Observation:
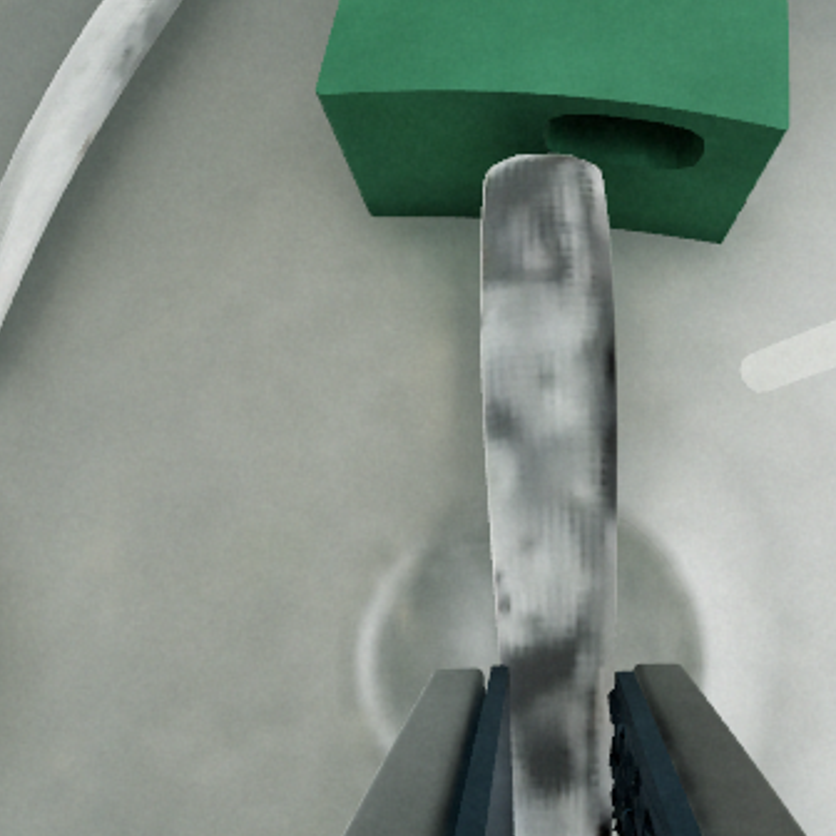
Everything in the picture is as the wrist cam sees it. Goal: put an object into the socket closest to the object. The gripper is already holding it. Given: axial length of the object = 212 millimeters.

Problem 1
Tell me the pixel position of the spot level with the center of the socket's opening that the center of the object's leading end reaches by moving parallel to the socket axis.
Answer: (545, 144)
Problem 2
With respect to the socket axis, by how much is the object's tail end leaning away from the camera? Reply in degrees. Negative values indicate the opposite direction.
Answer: -4
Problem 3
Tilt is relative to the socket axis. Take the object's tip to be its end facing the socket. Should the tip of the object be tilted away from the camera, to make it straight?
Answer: No
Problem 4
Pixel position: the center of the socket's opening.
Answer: (623, 142)
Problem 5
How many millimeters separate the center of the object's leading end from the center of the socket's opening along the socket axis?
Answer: 3.1 mm
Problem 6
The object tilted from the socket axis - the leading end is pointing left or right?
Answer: Left
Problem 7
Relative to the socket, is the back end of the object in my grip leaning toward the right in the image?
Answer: Yes
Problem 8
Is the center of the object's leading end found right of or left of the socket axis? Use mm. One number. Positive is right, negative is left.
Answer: -10.2
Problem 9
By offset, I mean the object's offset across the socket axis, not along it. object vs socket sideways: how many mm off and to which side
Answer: 10.2 mm, left
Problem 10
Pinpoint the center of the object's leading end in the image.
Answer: (543, 162)
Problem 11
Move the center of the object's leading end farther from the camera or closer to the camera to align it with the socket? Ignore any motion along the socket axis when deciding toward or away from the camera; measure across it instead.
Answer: Closer
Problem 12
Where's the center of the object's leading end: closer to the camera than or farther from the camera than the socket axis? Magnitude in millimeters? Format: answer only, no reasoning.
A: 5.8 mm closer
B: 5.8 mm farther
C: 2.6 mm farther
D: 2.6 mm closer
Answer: C
